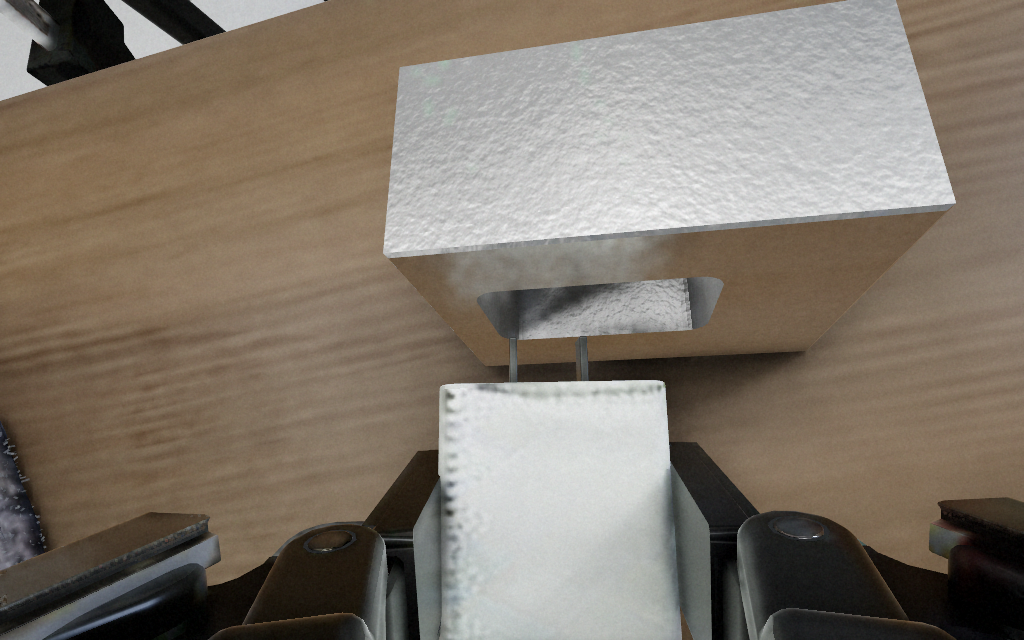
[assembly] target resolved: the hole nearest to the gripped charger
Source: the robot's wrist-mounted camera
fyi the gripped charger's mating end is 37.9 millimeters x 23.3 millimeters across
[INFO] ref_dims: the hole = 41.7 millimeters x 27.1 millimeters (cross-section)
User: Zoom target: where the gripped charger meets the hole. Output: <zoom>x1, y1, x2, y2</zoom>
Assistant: <zoom>230, 10, 860, 640</zoom>
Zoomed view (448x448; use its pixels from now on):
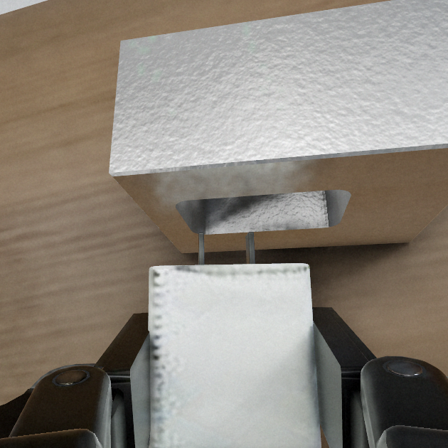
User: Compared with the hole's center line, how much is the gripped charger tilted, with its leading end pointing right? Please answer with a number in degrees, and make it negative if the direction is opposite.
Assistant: 0
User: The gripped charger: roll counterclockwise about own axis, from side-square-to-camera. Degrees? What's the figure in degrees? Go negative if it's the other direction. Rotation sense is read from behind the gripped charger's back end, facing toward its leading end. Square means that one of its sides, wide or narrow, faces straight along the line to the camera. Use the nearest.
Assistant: -5
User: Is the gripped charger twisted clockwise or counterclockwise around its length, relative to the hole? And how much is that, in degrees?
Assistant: 12° clockwise
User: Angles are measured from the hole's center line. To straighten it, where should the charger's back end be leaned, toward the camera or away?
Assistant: It should be leaned toward the camera.
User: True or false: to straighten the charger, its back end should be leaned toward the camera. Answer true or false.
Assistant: true
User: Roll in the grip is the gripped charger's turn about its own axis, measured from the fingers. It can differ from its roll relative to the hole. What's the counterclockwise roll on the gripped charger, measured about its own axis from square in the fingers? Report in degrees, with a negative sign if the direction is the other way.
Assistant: -5
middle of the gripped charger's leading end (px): (225, 234)
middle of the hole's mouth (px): (261, 215)
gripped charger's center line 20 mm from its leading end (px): (227, 313)
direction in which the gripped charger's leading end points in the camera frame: [-0.02, -0.98, 0.21]
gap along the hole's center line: 4.9 mm
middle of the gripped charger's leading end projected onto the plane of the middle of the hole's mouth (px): (225, 216)
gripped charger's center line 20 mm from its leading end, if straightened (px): (226, 312)
